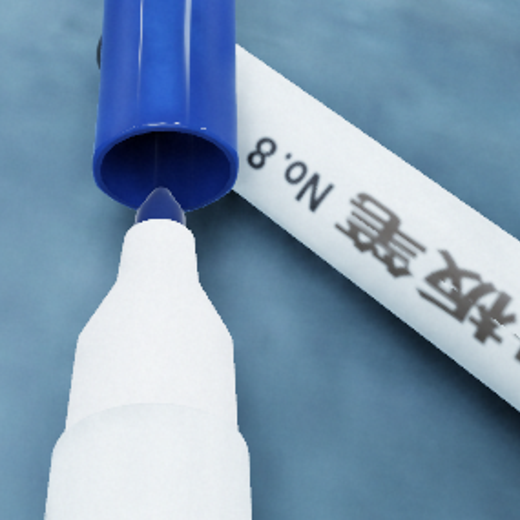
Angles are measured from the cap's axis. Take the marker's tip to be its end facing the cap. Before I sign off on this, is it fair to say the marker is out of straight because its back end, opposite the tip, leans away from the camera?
No
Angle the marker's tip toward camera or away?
toward
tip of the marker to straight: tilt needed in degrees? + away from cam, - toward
-7°
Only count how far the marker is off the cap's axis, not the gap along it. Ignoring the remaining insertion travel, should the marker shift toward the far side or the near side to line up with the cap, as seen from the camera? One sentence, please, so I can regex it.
It should shift toward the far side.
